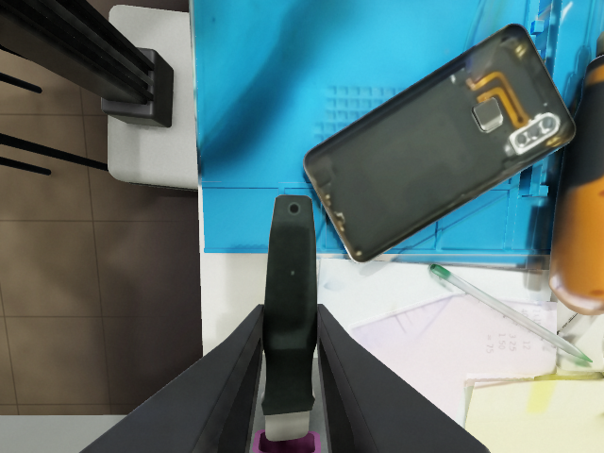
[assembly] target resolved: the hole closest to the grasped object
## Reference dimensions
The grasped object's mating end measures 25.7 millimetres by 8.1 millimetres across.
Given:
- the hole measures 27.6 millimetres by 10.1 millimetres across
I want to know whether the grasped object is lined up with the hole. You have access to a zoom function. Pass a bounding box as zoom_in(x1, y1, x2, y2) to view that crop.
zoom_in(150, 213, 390, 453)
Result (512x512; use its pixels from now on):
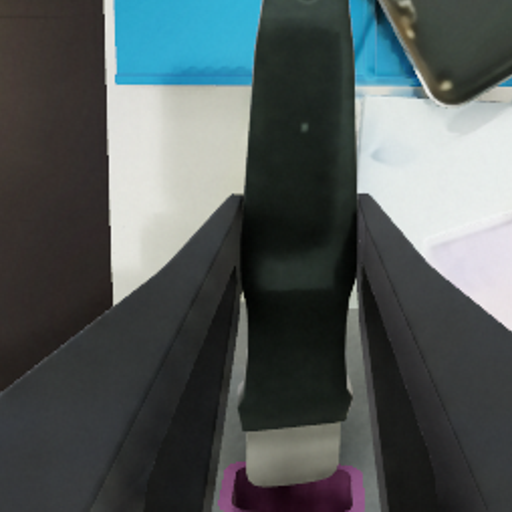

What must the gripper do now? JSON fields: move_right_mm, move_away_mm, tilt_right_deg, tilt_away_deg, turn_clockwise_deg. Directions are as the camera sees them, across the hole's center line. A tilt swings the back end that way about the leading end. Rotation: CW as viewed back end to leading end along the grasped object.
{"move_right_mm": 0.1, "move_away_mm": 0.4, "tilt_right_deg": 1, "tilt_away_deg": -1, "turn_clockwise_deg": 8}

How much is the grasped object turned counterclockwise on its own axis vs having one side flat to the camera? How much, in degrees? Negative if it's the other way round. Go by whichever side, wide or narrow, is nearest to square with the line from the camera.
6

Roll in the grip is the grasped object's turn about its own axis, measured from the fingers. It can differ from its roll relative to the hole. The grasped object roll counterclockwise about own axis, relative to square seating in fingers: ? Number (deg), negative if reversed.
6
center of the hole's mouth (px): [292, 488]
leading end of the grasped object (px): [292, 483]
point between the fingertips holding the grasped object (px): [300, 215]
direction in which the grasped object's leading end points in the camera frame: [-0.03, 0.99, 0.10]
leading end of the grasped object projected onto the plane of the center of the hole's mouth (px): [292, 490]
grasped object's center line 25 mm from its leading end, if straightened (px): [296, 385]
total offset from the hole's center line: 0.4 mm
